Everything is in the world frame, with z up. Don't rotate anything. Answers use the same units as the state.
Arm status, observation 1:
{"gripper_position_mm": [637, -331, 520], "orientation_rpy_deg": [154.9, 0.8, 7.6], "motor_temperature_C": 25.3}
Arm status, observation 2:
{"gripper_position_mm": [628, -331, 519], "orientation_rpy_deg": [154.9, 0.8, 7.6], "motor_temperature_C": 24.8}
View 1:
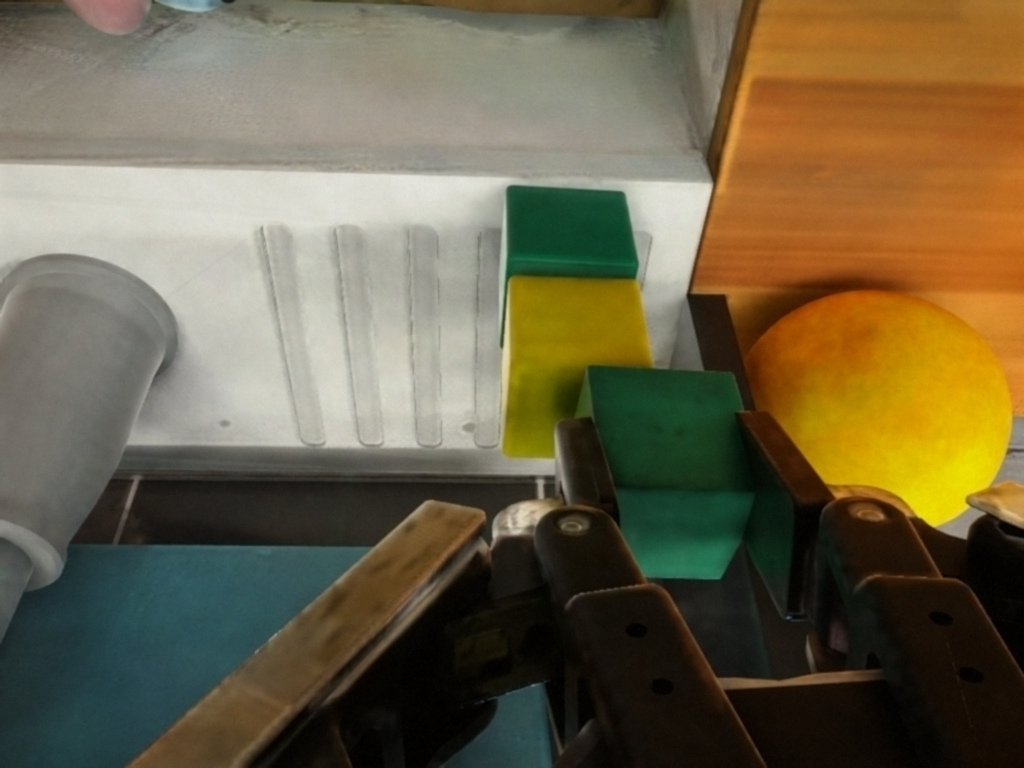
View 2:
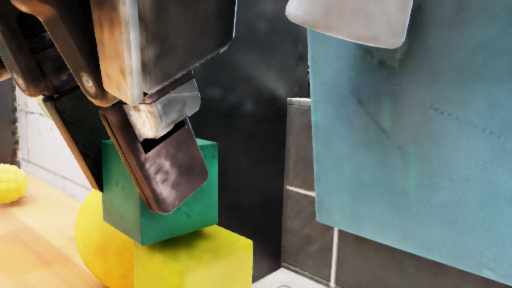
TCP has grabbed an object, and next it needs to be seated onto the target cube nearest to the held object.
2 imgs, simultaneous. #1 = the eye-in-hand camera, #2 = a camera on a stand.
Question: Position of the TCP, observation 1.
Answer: [637, -331, 520]
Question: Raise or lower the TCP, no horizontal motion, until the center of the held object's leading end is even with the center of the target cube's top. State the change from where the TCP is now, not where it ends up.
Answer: [0, 0, -3]
